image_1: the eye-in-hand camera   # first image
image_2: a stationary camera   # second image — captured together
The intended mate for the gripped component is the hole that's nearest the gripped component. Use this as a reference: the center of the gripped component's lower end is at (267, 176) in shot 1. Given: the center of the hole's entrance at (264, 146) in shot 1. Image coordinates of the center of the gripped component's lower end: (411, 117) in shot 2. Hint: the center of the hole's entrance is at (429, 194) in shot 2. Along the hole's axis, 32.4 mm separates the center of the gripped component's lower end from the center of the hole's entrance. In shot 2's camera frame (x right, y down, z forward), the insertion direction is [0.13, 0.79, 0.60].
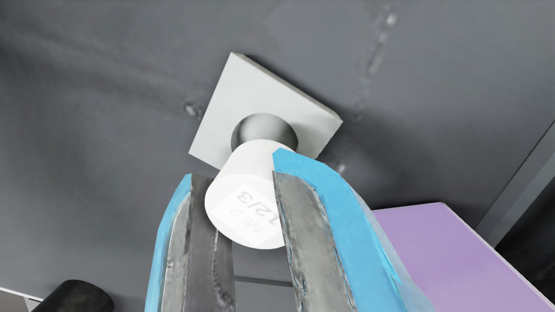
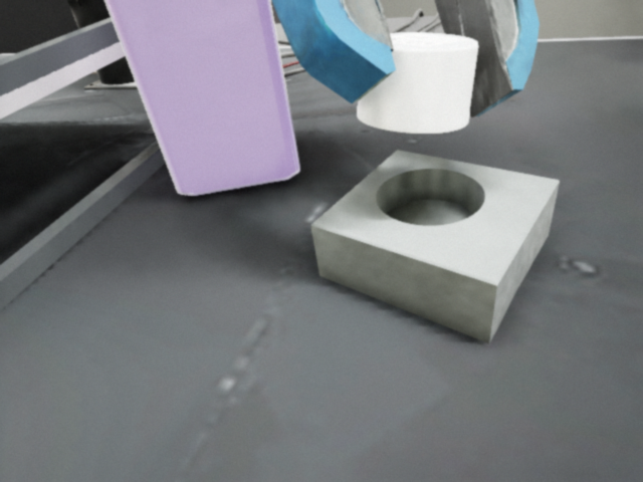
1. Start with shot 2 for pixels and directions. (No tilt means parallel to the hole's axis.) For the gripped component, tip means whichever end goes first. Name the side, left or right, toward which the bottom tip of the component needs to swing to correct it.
right

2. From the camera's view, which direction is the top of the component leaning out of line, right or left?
Right

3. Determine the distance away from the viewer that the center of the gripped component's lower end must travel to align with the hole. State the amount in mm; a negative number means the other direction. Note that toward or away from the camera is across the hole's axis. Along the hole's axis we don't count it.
-2.6

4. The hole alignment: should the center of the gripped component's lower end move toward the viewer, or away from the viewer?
toward

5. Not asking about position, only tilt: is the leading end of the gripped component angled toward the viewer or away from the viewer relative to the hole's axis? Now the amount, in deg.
7° toward

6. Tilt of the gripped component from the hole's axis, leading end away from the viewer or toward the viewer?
toward
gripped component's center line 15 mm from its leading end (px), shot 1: (259, 196)
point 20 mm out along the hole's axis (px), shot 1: (258, 160)
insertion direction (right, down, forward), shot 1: [0.09, -0.40, 0.91]
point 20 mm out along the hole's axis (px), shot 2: (429, 150)
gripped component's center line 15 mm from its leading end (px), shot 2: (415, 75)
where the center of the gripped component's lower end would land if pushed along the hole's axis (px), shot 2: (412, 191)
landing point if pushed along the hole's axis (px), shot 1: (274, 151)

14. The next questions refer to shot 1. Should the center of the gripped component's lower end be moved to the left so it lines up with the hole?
yes

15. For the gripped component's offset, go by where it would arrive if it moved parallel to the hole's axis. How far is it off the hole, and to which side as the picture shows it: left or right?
7.0 mm to the right
